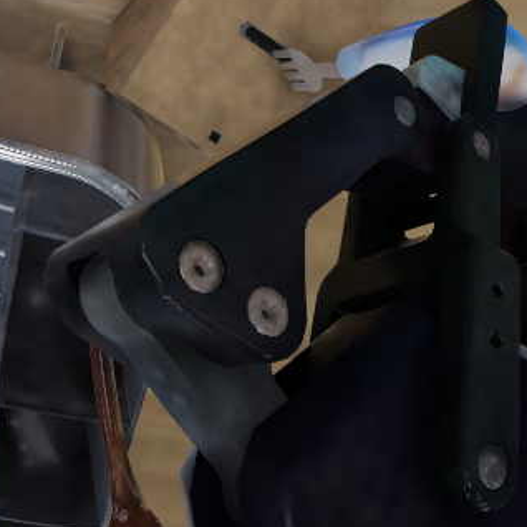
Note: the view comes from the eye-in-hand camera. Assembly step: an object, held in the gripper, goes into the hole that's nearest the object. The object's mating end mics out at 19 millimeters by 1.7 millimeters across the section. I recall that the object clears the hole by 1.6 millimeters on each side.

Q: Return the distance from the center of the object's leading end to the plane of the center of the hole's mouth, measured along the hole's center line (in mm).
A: 1 mm
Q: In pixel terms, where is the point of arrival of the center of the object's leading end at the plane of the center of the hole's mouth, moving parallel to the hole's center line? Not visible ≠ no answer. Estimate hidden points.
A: [282, 70]
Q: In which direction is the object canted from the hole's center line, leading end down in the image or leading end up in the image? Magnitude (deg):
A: 0 degrees
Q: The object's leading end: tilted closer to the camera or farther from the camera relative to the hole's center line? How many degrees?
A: closer, 1 degree
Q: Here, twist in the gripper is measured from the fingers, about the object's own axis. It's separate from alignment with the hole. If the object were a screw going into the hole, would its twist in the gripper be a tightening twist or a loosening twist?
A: It would be a tightening twist of 21 degrees.
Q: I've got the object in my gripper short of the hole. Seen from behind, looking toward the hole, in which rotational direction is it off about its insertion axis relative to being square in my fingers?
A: Clockwise
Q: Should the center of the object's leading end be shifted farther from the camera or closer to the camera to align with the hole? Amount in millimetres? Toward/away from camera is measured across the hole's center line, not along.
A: closer, 5 mm
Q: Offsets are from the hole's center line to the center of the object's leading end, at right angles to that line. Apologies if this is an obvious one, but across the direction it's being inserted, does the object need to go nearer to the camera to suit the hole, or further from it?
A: nearer
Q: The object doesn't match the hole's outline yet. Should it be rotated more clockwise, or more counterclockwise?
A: It should be rotated more counterclockwise.
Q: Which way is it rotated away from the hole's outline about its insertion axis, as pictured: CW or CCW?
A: CW
